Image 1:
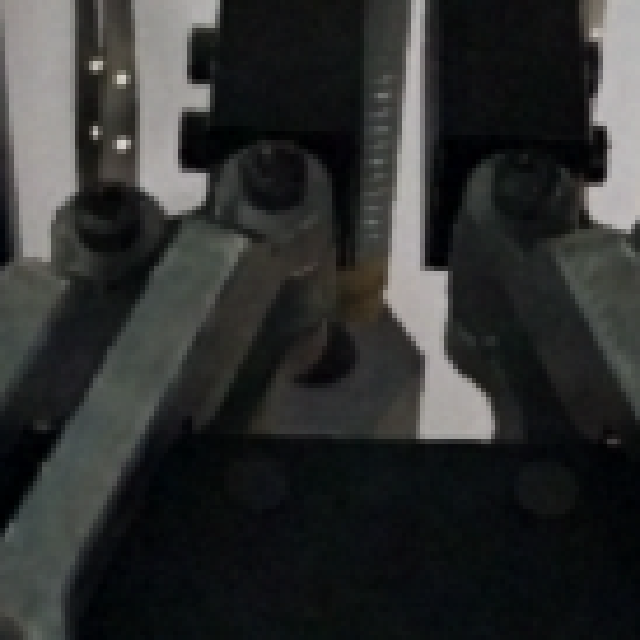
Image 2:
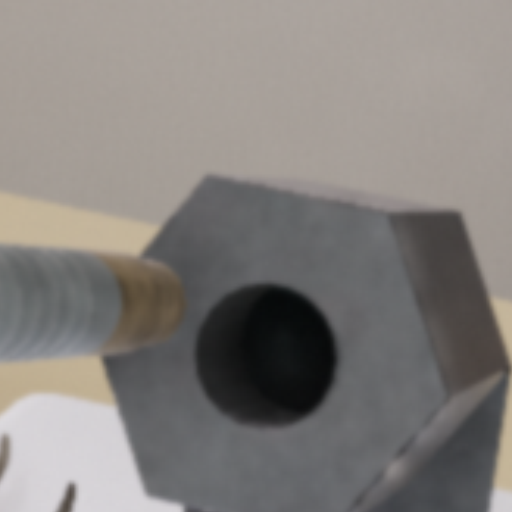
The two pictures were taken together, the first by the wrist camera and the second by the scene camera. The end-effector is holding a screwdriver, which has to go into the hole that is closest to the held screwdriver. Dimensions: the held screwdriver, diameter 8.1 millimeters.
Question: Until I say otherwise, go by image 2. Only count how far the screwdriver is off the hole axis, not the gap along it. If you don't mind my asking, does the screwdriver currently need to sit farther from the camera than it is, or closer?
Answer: closer
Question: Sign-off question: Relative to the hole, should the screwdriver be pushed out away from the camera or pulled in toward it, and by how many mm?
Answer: In toward the camera, 4.1 mm
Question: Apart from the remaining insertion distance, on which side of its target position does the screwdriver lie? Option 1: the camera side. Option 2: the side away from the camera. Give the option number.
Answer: 2
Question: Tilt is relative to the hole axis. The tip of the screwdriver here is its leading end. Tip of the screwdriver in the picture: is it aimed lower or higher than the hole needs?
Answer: lower
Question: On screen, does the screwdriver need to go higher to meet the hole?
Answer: No
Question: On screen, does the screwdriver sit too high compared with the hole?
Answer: Yes
